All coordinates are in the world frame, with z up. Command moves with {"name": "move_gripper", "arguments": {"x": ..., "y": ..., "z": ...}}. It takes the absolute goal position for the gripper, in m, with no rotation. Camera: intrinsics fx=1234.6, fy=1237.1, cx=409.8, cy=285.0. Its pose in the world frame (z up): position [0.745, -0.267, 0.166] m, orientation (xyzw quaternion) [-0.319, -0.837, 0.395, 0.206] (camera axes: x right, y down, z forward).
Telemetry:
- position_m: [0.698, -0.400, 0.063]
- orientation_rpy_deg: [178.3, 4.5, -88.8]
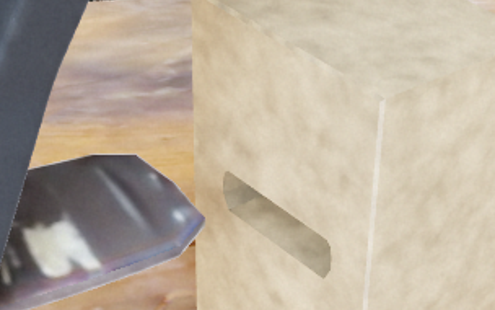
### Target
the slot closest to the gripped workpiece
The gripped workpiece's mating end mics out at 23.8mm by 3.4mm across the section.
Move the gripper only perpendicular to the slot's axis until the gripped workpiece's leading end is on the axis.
{"name": "move_gripper", "arguments": {"x": 0.698, "y": -0.400, "z": 0.050}}
